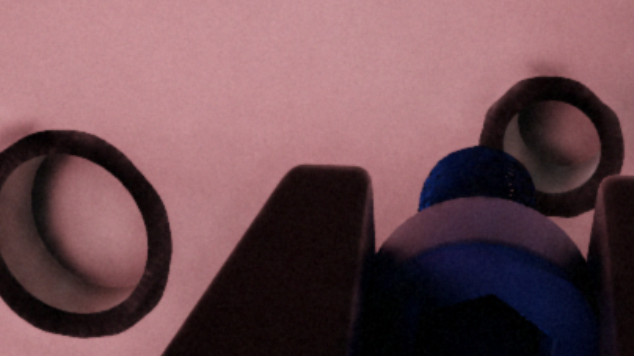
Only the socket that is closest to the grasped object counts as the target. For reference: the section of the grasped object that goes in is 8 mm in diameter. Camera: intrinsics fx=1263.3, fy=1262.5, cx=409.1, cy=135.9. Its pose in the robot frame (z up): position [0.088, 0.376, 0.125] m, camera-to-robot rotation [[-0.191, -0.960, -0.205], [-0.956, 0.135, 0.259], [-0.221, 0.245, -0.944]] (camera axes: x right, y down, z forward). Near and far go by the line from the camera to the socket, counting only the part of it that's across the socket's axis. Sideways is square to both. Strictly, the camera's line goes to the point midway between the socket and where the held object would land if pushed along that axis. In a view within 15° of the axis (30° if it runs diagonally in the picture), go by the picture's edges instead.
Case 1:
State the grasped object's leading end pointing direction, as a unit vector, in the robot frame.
[0.02, 0.17, -0.99]
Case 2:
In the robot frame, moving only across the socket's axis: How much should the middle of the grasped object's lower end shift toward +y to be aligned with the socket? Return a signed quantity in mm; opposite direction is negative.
-1.5
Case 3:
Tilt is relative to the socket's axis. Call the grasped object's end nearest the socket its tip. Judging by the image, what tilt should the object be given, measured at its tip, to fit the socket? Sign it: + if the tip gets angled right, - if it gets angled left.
8.5°
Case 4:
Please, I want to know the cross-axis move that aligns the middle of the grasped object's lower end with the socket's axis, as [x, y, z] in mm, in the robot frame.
[-3.5, -1.5, 0.0]
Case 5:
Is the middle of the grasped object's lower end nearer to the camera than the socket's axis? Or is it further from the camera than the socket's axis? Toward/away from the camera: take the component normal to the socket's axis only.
nearer
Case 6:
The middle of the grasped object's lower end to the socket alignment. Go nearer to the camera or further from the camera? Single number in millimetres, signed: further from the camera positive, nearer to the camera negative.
2.0
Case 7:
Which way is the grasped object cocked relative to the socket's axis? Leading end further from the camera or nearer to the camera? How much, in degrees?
4.8° further
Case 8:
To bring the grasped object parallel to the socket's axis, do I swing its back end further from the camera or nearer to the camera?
further
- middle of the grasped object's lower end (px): (478, 199)
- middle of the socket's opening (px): (551, 148)
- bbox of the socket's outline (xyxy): [503, 100, 600, 195]
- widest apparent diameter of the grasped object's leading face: 116 px
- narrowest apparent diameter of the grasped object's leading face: 110 px
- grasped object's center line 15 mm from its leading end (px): (478, 273)
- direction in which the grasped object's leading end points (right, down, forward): [0.05, -0.24, 0.97]
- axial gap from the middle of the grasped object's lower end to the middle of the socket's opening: 26.4 mm
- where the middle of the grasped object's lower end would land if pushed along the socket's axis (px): (528, 113)
